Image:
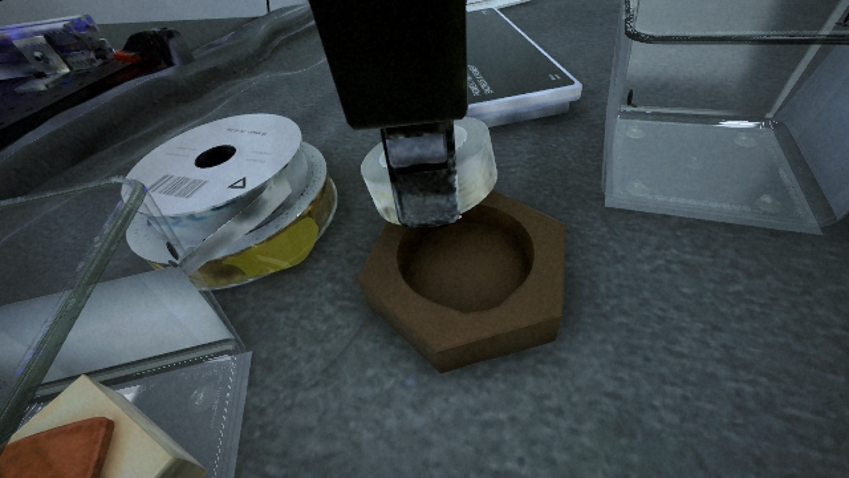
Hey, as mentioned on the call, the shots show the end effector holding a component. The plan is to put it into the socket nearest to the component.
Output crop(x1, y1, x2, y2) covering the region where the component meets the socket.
crop(330, 100, 590, 360)
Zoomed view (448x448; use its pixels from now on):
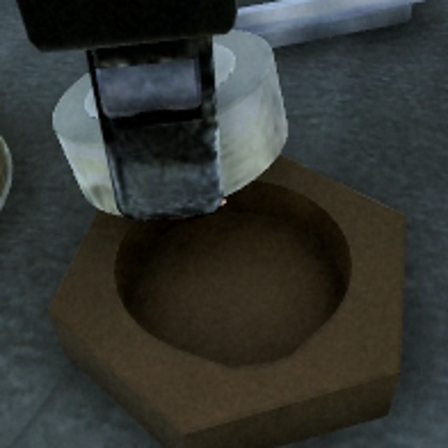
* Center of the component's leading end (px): [181, 153]
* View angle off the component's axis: 61 degrees
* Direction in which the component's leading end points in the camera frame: [0.29, 0.76, 0.58]
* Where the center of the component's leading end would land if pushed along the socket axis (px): [185, 184]
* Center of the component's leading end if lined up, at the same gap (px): [228, 228]

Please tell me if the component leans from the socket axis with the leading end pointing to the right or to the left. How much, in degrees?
Right, 10 degrees

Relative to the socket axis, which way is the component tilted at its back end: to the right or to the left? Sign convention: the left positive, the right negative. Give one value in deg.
+10

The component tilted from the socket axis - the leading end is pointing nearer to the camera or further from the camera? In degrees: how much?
Nearer, 9 degrees

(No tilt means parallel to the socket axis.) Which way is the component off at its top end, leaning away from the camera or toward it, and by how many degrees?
Away from the camera, 9°

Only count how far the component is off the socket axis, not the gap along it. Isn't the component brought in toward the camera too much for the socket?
No

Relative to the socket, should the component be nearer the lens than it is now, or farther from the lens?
Nearer
